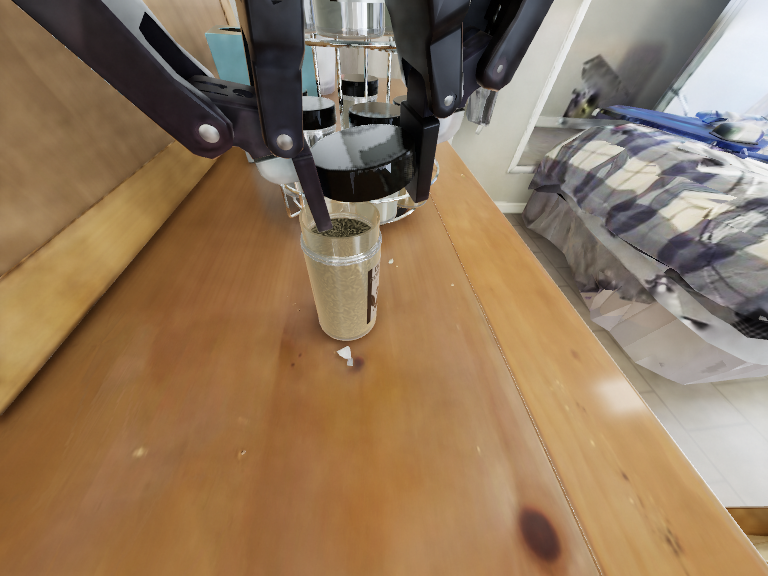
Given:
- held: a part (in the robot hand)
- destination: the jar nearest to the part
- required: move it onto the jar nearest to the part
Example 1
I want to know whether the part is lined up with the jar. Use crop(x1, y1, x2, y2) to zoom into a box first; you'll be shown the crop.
crop(280, 60, 520, 300)
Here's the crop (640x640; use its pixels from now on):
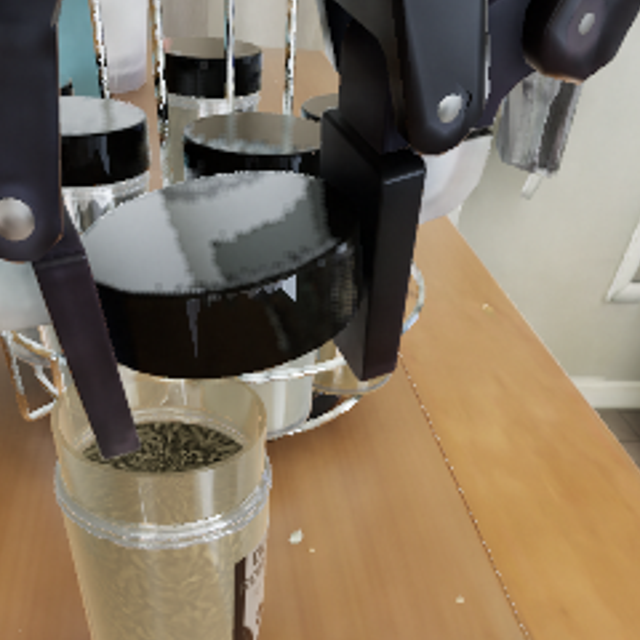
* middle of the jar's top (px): [160, 412]
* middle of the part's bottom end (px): [228, 305]
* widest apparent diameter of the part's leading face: 268 px
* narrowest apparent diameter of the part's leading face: 128 px
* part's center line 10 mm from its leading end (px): [217, 242]
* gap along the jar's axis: 19 mm
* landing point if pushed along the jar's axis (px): [227, 407]

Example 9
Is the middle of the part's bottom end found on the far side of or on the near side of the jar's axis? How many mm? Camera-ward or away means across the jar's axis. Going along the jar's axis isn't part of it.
2 mm to the far side

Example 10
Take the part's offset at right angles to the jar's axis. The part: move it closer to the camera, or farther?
Closer

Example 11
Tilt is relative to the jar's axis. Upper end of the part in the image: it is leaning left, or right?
left

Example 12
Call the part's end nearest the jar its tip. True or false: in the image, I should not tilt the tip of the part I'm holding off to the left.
False

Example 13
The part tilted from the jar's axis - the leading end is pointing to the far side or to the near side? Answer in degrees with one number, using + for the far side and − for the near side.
1
